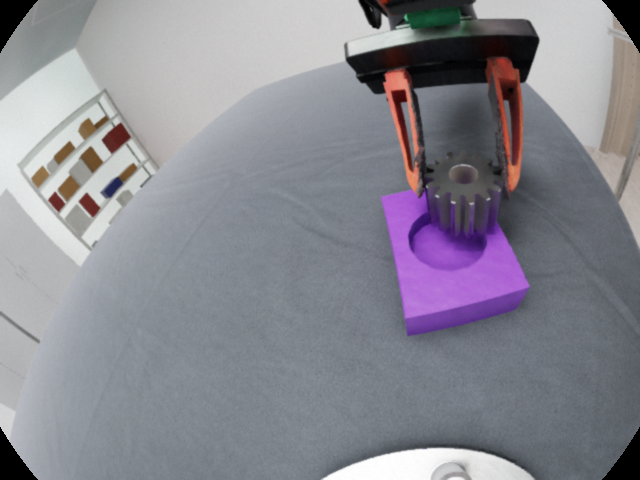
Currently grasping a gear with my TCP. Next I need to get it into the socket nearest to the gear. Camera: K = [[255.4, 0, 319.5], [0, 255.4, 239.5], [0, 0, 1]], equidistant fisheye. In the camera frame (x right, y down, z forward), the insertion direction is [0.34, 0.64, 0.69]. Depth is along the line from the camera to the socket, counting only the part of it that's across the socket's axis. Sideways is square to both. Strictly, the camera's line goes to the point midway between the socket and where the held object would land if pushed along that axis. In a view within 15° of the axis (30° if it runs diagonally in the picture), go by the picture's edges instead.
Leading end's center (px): (463,209)
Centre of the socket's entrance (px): (447,236)
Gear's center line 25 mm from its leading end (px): (463,174)
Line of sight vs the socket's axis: 41°
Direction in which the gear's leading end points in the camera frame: [0.39, 0.61, 0.69]
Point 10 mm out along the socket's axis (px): (448,223)
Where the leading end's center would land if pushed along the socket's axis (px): (463,218)
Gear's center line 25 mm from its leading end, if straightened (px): (465,173)
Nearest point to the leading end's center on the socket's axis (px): (448,226)

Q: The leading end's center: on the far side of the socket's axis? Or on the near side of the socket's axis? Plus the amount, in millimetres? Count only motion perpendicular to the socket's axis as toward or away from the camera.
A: Far side, 14.4 mm

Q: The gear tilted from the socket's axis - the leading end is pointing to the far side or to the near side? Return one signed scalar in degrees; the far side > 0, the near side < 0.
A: 3

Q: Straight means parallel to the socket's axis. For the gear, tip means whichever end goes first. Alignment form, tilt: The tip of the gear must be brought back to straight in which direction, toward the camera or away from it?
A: The tip must be brought back 3° toward the camera.
